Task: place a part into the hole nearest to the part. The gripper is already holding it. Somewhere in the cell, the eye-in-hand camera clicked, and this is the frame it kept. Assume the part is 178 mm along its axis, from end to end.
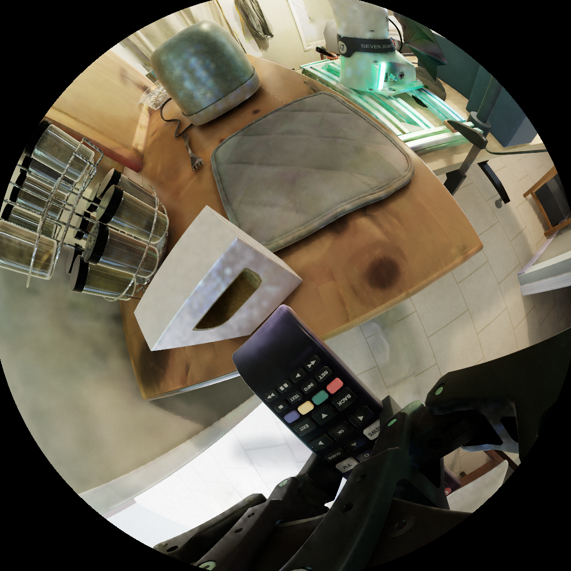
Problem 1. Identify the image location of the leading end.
[259, 329]
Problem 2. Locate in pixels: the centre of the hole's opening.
[230, 303]
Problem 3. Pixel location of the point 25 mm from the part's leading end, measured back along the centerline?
[289, 364]
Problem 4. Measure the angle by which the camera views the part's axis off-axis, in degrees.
77
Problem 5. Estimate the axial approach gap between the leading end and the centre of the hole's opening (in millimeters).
22
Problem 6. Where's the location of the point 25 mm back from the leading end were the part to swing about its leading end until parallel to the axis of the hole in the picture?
[289, 363]
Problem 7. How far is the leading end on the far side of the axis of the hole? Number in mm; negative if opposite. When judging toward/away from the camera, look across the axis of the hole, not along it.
+2
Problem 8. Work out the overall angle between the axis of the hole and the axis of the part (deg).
0
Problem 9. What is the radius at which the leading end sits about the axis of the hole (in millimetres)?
4
